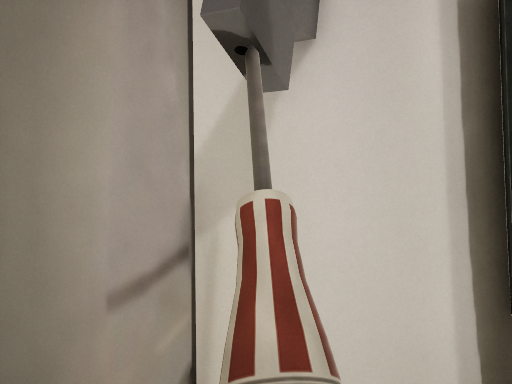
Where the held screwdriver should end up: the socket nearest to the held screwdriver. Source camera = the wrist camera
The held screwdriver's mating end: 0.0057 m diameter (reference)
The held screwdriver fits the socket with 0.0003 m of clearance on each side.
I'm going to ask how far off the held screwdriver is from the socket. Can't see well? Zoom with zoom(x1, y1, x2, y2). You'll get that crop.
zoom(220, 0, 340, 120)
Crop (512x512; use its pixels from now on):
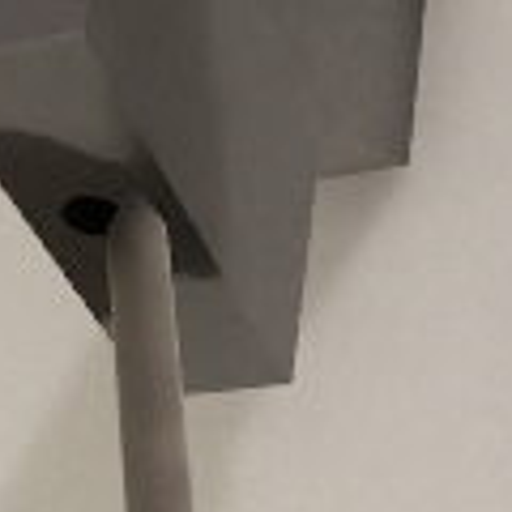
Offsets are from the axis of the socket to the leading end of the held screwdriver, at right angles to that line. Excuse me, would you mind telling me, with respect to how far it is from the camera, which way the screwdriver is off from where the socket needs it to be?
Too near the camera
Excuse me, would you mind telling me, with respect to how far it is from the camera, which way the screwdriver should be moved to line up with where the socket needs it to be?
Farther from the camera
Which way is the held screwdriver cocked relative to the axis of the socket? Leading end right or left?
left
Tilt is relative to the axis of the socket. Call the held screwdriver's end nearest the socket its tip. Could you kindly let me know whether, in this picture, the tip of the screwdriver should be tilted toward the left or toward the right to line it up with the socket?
The tip should be tilted toward the right.
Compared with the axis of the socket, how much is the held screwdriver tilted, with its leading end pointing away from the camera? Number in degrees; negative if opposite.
19
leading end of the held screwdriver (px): (132, 187)
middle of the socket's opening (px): (93, 216)
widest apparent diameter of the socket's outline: 65 px
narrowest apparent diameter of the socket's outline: 39 px
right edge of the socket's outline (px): (125, 222)
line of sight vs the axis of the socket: 55°
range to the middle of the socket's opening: 19.8 cm
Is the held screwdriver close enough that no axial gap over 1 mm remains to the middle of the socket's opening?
yes
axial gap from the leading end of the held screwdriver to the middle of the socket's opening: 1 mm
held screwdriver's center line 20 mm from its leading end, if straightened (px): (104, 371)
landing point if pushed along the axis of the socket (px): (133, 181)
